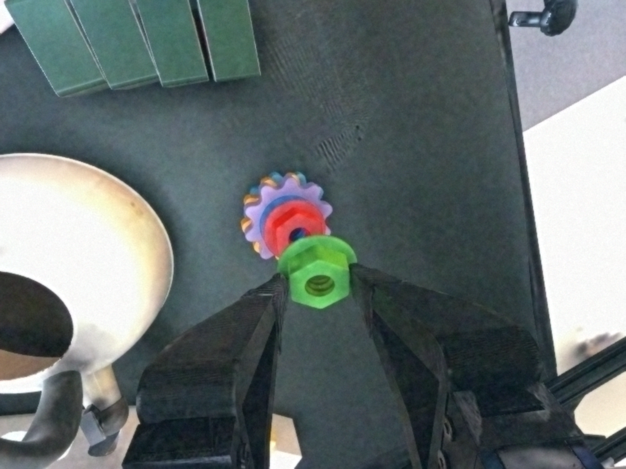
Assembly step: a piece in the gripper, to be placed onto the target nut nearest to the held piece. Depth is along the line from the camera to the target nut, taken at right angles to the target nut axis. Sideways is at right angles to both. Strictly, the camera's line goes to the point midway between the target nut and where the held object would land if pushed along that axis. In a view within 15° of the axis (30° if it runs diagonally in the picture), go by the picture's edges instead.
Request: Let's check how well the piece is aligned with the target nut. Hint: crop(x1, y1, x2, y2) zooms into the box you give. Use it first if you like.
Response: crop(250, 180, 380, 310)
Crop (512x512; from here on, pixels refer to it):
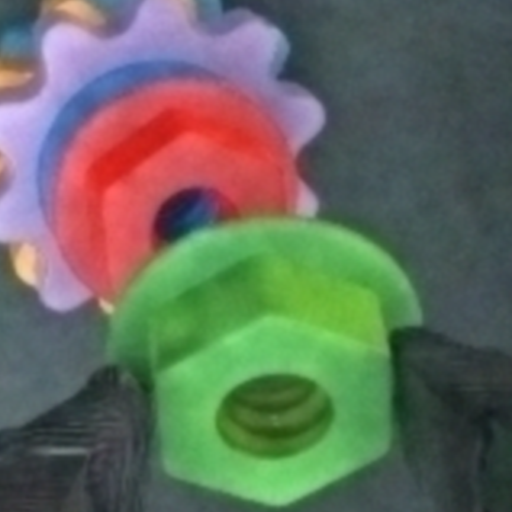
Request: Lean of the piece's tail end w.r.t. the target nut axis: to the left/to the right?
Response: Left
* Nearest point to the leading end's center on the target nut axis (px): x=260, y=334
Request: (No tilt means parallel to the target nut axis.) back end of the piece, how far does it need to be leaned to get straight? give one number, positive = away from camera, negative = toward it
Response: -8°
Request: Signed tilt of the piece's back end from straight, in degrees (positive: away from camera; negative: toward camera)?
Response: +8°
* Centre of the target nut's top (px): x=196, y=232
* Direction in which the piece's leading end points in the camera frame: [-0.08, -0.59, 0.81]
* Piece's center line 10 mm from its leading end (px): x=272, y=397
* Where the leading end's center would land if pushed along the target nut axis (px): x=199, y=233
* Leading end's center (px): x=263, y=335
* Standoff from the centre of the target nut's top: 30.4 mm
